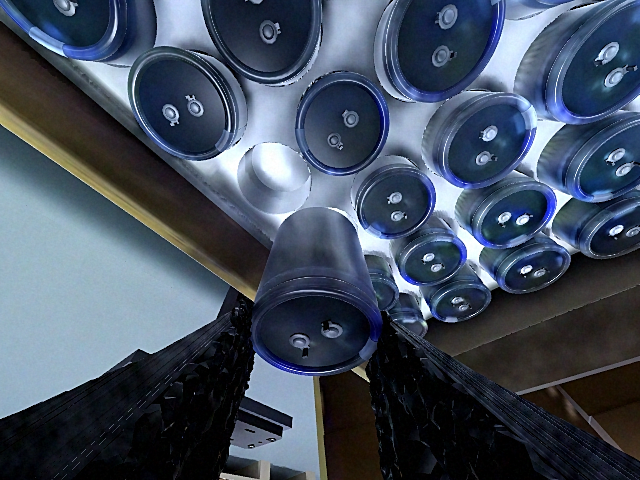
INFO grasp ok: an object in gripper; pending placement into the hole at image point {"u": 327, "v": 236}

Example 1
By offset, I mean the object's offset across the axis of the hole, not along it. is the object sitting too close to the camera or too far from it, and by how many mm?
too close to the camera, 17.7 mm

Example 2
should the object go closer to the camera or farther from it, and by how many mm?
farther from the camera, 17.7 mm

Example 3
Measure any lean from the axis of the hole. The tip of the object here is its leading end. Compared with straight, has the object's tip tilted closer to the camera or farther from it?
Farther from the camera.

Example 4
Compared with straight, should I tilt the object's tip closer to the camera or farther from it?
Closer to the camera.

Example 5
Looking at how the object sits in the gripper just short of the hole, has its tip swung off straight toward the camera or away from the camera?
Its tip has swung 4° away from the camera.

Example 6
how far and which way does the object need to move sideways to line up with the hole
5.4 mm right

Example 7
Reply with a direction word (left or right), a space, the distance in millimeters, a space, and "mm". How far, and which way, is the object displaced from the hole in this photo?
left 5.4 mm

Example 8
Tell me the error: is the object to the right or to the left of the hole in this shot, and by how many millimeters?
To the left, 5.4 millimeters
